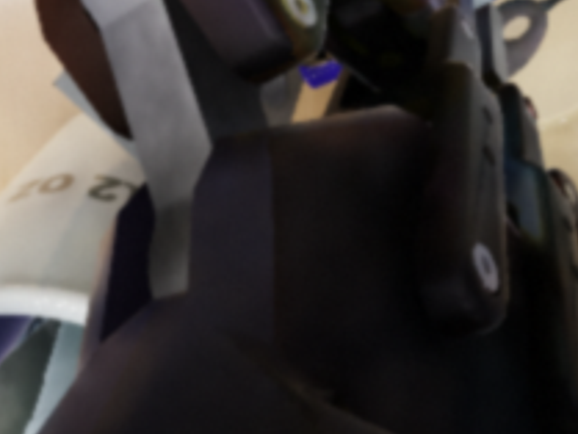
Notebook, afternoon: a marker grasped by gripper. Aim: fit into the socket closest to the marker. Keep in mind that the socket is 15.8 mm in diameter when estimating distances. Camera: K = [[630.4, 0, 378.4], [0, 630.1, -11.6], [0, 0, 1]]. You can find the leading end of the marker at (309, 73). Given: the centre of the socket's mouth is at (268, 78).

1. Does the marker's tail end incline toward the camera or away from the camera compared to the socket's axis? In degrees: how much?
away, 4°
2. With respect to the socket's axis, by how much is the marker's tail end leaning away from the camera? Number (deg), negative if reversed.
+4
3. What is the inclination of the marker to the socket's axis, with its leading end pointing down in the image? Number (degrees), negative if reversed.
+2
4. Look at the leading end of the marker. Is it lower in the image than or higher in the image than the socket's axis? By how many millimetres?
lower, 3.9 mm
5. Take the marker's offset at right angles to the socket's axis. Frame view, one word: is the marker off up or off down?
down
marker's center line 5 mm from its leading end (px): (323, 65)
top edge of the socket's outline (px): (257, 53)
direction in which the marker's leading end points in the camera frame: [-0.83, 0.47, 0.29]
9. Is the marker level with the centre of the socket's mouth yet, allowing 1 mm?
no
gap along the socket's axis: 14.3 mm
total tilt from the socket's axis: 5°
